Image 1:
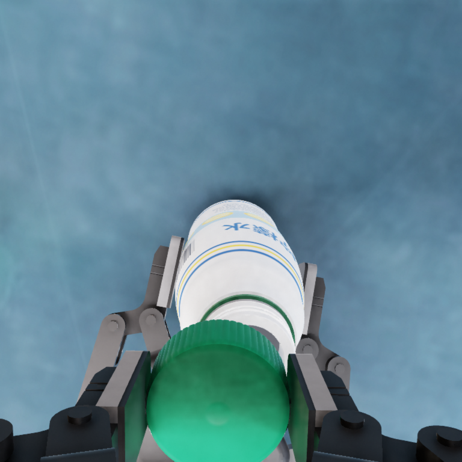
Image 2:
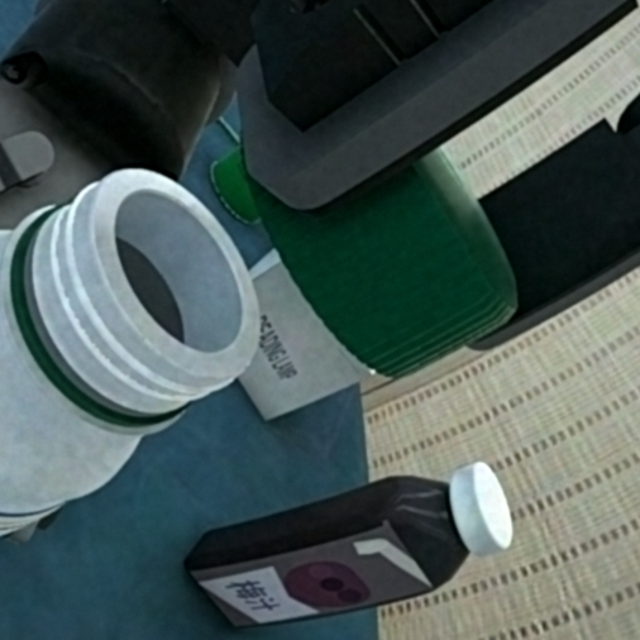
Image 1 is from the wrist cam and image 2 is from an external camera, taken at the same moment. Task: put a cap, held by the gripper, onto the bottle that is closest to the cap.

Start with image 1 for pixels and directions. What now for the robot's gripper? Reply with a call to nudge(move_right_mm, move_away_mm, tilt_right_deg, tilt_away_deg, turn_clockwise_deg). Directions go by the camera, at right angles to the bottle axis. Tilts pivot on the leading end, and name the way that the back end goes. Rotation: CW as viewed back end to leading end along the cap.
nudge(9.6, 2.4, 0, 0, 0)
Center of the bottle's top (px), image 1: (246, 360)
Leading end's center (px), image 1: (218, 382)
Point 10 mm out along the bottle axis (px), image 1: (248, 373)
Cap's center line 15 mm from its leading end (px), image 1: (218, 408)
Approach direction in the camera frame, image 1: [-0.02, -0.19, 0.98]
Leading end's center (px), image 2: (339, 238)
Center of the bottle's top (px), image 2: (185, 267)
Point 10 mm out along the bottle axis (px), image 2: (238, 233)
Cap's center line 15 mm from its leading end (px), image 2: (431, 178)
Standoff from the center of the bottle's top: 19.5 mm
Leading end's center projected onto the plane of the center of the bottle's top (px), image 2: (231, 302)
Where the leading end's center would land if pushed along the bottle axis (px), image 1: (219, 355)

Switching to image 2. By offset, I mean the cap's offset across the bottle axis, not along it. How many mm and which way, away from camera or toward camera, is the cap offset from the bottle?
6.0 mm away from the camera.

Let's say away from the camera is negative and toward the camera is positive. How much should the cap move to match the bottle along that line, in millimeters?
+6.0 mm
